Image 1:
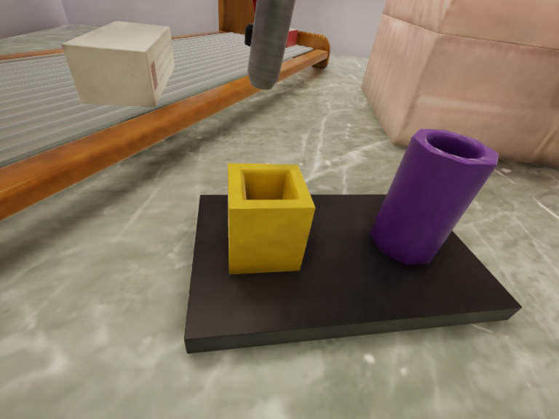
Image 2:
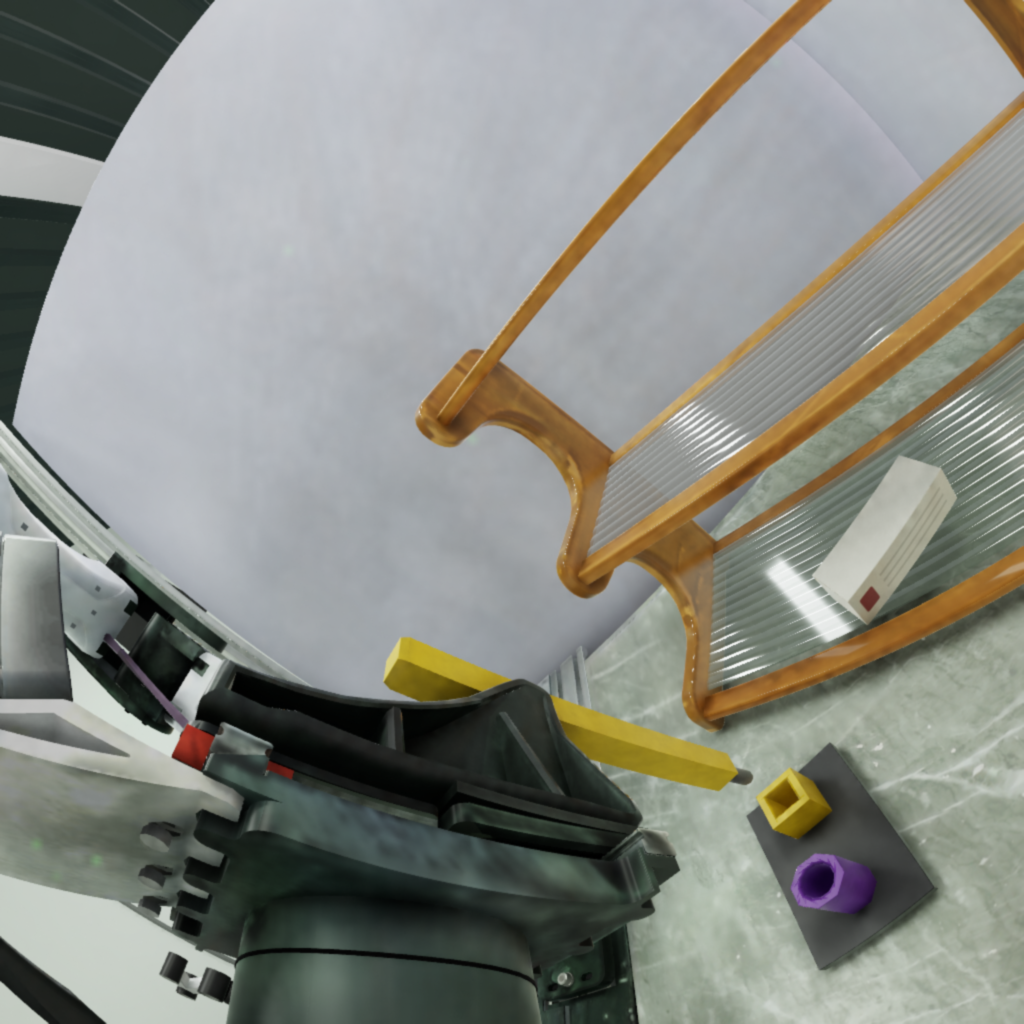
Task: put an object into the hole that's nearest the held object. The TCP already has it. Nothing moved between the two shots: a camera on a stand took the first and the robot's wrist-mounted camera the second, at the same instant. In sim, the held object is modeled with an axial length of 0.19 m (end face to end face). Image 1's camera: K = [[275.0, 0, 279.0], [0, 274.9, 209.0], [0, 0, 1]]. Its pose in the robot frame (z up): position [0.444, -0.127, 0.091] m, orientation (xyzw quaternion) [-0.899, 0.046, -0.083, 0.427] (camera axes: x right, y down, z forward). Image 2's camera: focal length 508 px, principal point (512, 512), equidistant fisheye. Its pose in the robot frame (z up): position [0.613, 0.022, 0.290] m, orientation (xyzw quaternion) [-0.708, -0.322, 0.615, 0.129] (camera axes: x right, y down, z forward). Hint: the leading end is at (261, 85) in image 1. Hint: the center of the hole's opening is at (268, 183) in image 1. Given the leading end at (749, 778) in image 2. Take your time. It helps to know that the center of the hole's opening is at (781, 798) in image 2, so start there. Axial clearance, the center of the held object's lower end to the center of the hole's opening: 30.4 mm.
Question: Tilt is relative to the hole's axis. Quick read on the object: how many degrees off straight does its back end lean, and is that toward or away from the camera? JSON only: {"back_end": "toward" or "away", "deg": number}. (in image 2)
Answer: {"back_end": "toward", "deg": 2.2}
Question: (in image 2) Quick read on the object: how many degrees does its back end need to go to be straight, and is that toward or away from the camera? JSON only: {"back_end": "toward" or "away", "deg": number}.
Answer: {"back_end": "away", "deg": 2.2}
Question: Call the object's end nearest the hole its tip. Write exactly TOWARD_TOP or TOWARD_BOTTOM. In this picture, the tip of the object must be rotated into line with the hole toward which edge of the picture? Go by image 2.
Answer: TOWARD_BOTTOM
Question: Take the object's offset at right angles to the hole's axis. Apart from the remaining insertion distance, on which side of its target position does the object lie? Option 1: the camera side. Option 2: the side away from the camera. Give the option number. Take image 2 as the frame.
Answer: 2
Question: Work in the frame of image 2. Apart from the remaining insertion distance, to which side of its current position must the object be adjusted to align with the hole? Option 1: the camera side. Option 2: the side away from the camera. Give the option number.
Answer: 1
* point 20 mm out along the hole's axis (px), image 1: (274, 124)
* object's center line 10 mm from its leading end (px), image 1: (268, 42)
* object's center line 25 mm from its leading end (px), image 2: (719, 771)
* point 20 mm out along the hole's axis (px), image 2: (763, 788)
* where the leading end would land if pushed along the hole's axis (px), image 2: (777, 793)
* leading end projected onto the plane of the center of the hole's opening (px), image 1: (254, 184)
